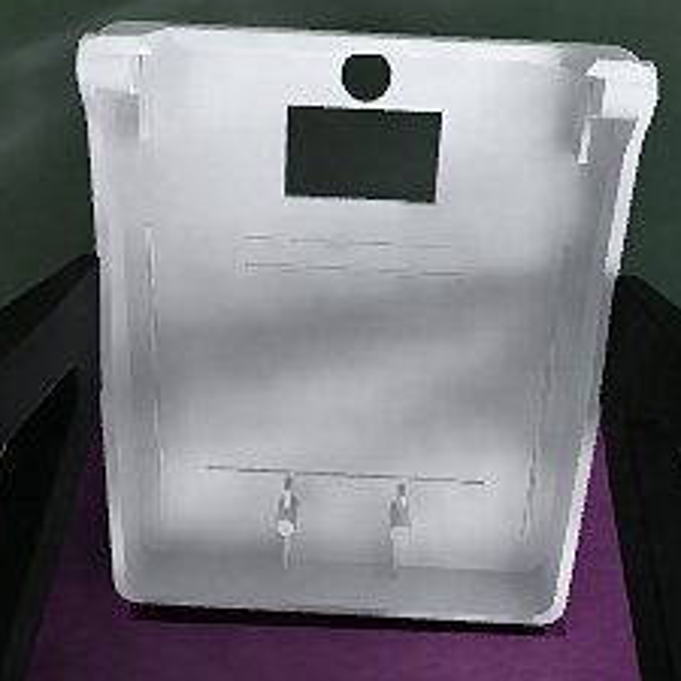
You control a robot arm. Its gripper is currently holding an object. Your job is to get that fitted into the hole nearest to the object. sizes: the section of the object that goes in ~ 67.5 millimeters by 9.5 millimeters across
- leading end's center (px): [339, 590]
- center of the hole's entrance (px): [341, 598]
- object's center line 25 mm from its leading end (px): [346, 460]
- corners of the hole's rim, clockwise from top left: [128, 562], [553, 578], [567, 637], [112, 620]
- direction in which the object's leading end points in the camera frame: [-0.04, 0.93, 0.37]
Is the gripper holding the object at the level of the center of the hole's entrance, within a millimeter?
yes
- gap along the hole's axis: 0.9 mm
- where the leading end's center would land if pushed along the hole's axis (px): [339, 594]
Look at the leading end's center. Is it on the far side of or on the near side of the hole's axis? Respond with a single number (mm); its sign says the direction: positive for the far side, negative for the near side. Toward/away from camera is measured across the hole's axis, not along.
0.8
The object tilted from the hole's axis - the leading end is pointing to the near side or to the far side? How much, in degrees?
3.9° to the near side
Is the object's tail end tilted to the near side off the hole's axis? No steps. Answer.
no
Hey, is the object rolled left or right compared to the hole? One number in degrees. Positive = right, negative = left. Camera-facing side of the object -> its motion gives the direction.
-1.2
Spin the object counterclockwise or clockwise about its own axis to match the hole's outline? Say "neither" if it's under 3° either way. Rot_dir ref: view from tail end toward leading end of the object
neither
